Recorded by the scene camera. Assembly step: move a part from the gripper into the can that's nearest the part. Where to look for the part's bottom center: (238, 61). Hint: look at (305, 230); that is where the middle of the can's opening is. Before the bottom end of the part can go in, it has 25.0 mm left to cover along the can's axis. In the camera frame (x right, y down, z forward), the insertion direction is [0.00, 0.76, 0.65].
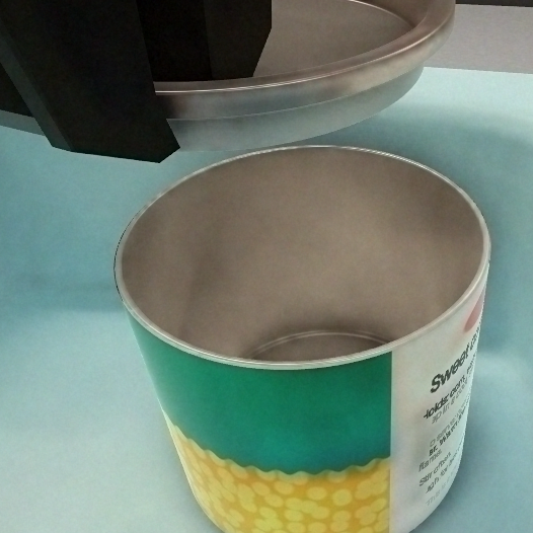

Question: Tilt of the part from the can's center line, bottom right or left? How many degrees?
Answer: 0 degrees
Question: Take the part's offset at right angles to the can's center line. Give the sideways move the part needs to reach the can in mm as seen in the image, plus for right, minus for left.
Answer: +6.9 mm
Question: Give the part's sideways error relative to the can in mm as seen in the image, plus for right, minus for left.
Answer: -6.9 mm
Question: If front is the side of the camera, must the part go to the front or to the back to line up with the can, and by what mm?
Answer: To the front, 8.9 mm.
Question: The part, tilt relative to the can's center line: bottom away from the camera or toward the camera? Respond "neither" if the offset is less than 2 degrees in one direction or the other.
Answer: neither
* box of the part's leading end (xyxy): [38, 2, 424, 153]
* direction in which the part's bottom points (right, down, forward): [0.01, 0.75, 0.66]
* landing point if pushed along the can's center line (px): (261, 206)
